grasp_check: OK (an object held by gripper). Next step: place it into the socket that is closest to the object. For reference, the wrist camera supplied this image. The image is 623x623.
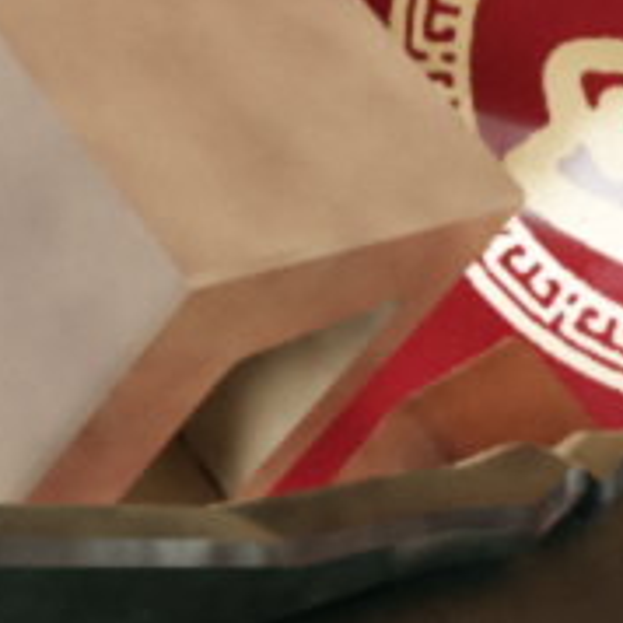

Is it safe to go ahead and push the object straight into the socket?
No. Swing the object's rear end 4° away from the camera, pivoting on its leading end. Shift the object 6.7 mm left and 8.3 mm toward the camera. Then slide it straight in.
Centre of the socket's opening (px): (237, 431)
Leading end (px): (381, 438)
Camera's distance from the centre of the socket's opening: 10.9 cm
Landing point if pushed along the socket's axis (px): (344, 390)
